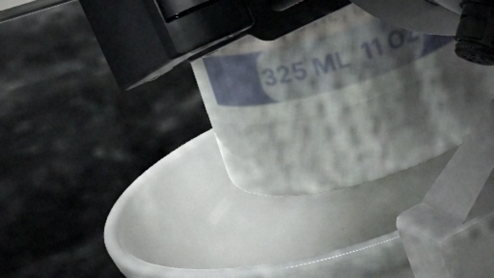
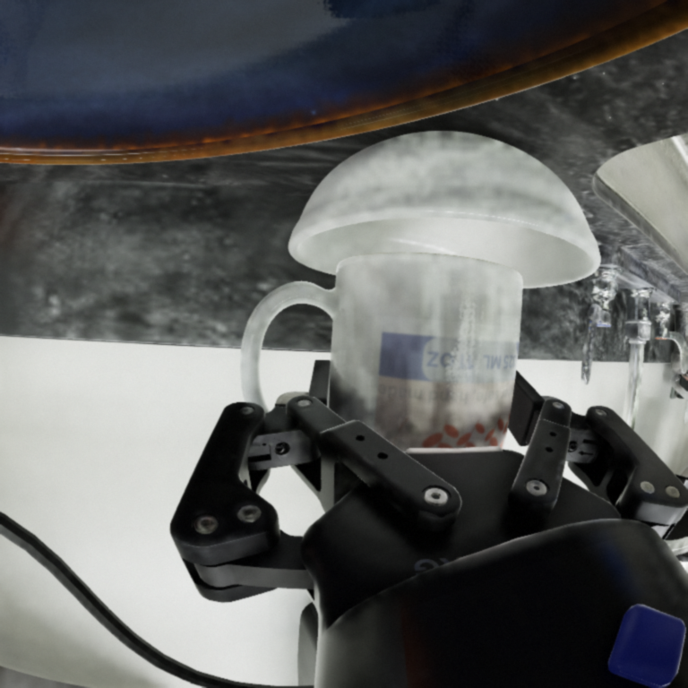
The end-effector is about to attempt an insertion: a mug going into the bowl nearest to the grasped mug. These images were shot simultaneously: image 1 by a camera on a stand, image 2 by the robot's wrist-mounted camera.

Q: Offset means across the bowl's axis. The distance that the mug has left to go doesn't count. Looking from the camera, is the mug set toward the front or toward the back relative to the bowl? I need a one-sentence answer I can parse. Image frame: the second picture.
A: It is set toward the front.

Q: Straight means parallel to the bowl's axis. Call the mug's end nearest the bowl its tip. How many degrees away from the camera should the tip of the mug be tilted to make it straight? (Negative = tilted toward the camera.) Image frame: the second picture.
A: 2°

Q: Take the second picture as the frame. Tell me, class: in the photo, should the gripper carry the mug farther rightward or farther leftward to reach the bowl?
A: It should carry it farther rightward.

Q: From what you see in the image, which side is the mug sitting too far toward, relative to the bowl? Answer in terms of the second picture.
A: The left
